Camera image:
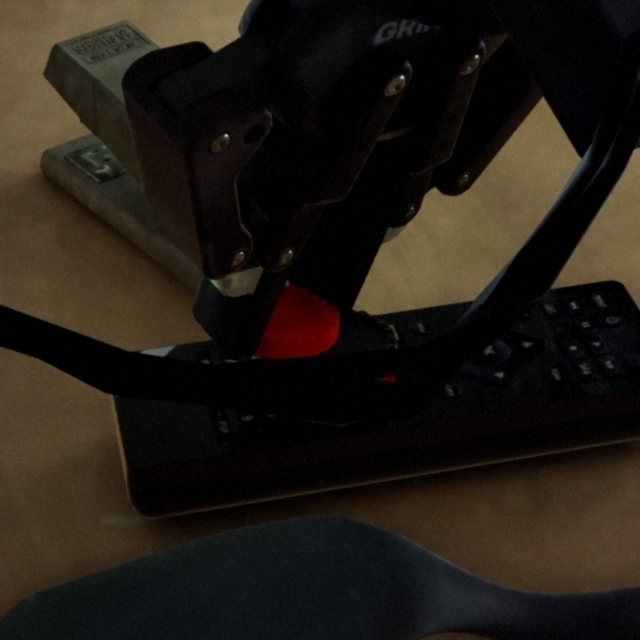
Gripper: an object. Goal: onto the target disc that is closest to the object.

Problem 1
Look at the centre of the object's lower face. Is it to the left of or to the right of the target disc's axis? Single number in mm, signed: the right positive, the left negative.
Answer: -16.7

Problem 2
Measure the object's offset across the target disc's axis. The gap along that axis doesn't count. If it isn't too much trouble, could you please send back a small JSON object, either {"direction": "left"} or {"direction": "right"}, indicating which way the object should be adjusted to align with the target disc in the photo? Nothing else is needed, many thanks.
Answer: {"direction": "right"}

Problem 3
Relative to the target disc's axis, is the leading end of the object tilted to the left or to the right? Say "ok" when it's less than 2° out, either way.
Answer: left

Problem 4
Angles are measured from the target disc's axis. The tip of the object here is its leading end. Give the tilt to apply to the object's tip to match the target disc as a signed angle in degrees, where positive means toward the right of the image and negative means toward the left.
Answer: +6°

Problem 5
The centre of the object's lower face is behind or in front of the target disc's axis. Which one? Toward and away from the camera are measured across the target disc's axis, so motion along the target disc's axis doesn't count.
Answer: in front

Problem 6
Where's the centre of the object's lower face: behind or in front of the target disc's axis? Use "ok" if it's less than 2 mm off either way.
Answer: in front

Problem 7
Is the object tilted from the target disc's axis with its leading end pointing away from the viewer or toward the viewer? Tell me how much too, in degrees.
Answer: toward, 6°

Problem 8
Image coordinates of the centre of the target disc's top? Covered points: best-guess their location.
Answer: (338, 340)

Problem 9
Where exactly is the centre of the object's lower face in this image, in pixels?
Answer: (278, 331)

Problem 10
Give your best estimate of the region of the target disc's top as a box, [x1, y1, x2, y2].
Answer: [281, 307, 397, 375]

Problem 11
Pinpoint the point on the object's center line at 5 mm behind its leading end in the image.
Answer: (279, 315)

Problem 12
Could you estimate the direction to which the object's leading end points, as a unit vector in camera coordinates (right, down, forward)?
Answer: [-0.07, 0.87, 0.49]

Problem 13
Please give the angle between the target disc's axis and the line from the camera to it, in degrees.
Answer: 54°

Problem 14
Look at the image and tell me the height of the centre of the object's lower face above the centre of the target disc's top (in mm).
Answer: 7.9 mm

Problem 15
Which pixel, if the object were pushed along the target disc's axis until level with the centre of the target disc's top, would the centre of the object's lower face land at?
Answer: (280, 353)

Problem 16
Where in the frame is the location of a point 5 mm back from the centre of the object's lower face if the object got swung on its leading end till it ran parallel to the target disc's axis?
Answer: (277, 316)
